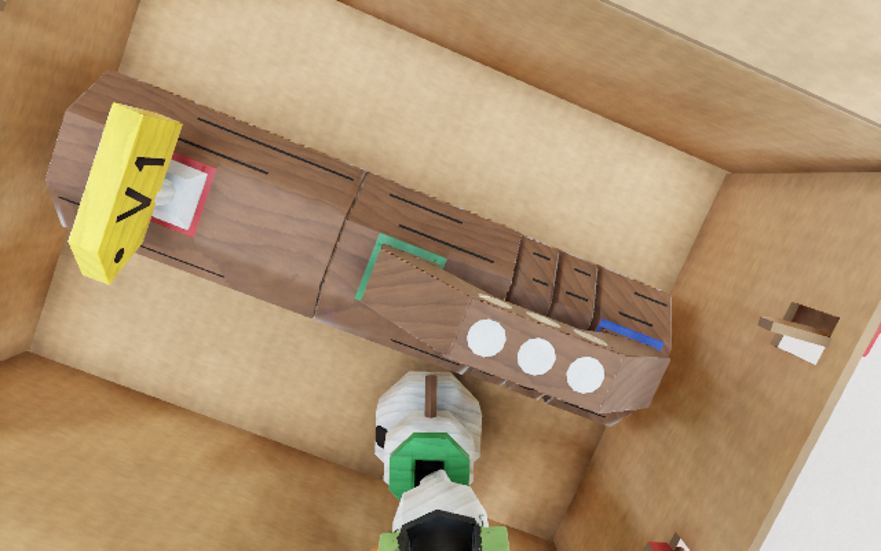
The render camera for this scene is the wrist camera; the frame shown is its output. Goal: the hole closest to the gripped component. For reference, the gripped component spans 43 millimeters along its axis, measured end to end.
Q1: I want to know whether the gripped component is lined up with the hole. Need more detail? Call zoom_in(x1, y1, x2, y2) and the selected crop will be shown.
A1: zoom_in(350, 401, 500, 551)
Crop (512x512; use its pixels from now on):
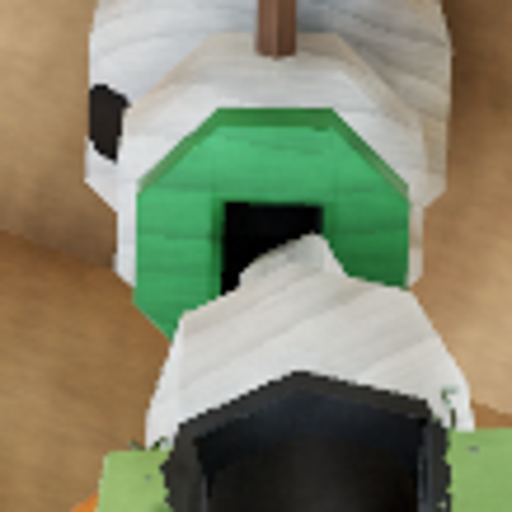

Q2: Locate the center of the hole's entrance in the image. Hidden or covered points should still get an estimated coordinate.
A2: (272, 256)

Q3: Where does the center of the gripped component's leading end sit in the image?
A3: (300, 266)

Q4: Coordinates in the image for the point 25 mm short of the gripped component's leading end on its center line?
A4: (311, 469)

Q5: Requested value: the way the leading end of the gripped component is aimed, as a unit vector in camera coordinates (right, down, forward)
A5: [-0.04, -0.31, 0.95]

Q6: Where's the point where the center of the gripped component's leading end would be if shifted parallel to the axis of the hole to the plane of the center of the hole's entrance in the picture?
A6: (299, 246)

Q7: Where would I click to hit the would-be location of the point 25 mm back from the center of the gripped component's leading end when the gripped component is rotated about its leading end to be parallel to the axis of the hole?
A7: (308, 426)

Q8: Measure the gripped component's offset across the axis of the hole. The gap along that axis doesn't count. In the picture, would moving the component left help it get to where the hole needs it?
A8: Yes

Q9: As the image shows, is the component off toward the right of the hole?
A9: Yes

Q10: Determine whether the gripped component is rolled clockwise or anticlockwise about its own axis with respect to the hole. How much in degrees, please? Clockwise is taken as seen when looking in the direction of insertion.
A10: Anticlockwise, 30.2°

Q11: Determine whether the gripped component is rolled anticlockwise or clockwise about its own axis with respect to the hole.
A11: Anticlockwise

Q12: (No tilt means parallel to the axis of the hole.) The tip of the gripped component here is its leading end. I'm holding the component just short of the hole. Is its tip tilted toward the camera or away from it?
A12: Toward the camera.

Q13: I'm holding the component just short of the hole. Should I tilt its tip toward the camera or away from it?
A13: Away from the camera.

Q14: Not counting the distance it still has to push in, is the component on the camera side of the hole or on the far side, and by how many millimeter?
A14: On the camera side, 1 mm.

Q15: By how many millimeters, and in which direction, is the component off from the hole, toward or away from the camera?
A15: 1 mm toward the camera
